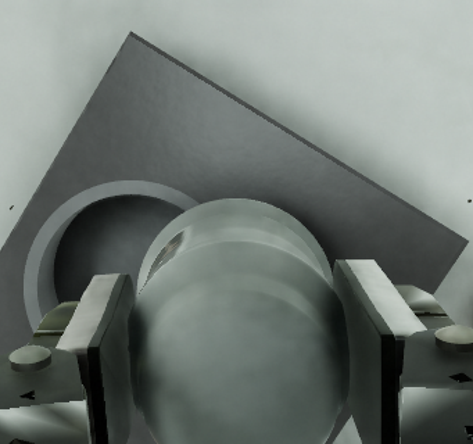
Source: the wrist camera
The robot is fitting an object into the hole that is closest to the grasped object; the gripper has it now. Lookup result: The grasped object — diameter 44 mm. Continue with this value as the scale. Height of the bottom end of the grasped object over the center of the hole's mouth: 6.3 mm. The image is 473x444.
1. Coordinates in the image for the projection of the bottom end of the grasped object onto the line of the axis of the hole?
(129,295)
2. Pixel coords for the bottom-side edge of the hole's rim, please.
(132,383)
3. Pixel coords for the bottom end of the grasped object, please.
(234,294)
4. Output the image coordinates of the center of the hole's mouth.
(131,290)
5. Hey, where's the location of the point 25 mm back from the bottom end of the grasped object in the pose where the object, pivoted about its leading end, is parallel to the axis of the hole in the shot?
(238,320)
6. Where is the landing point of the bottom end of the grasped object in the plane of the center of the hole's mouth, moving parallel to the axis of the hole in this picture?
(233,289)
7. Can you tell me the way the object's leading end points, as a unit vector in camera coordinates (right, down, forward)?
[0.08, -0.11, 0.99]
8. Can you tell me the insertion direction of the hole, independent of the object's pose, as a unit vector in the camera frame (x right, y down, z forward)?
[0.06, -0.11, 0.99]
